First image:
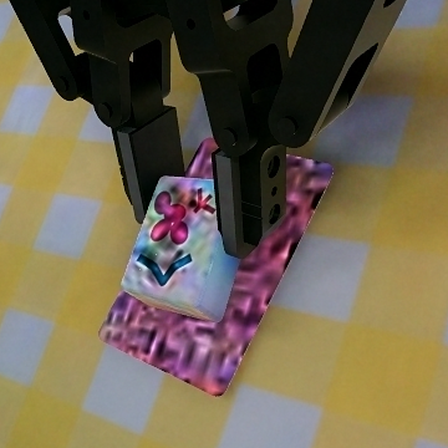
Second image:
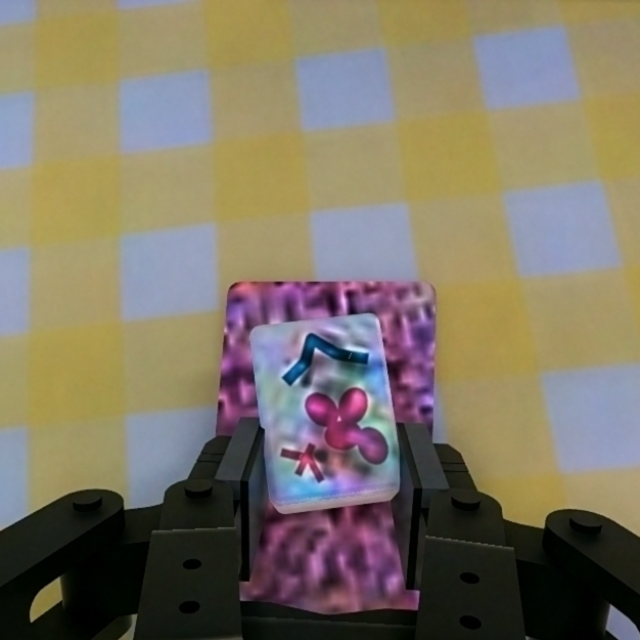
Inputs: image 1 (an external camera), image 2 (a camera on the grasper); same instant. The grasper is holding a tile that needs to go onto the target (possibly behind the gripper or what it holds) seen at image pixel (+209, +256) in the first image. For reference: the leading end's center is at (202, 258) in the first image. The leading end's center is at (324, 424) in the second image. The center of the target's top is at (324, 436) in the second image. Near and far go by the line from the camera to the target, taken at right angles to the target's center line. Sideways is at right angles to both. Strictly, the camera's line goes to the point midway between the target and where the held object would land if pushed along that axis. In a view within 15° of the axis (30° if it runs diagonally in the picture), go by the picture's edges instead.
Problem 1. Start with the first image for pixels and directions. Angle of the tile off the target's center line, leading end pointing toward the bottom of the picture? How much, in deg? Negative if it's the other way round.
-0.5
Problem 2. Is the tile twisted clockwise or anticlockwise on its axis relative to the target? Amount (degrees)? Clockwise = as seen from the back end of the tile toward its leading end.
Anticlockwise, 9.4°
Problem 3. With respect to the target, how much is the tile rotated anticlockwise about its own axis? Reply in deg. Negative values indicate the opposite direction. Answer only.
9.4
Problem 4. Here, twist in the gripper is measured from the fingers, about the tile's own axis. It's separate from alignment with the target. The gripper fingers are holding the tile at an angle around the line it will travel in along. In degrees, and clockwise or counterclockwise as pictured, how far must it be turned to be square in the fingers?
8.9 degrees, clockwise
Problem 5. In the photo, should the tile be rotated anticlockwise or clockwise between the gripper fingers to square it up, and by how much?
It should be rotated 8.9° clockwise between the fingers.
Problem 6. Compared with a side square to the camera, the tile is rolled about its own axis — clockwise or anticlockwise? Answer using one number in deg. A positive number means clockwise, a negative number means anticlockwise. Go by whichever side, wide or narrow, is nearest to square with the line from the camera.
-26.4
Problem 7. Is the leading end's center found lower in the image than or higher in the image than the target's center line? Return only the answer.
Lower
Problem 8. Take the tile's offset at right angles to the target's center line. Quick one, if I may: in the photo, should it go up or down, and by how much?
Up, 2.3 mm
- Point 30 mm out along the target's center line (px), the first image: (171, 220)
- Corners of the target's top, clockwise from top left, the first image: (201, 133), (337, 165), (219, 404), (95, 337)
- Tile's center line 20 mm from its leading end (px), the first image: (176, 236)
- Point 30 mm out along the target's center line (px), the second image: (323, 409)
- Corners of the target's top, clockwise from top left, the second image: (228, 276), (436, 281), (437, 624), (199, 609)
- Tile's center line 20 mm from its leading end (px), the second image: (324, 405)
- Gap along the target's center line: 3.5 mm
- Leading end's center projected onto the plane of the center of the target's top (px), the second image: (324, 427)
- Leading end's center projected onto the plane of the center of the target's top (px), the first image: (206, 262)
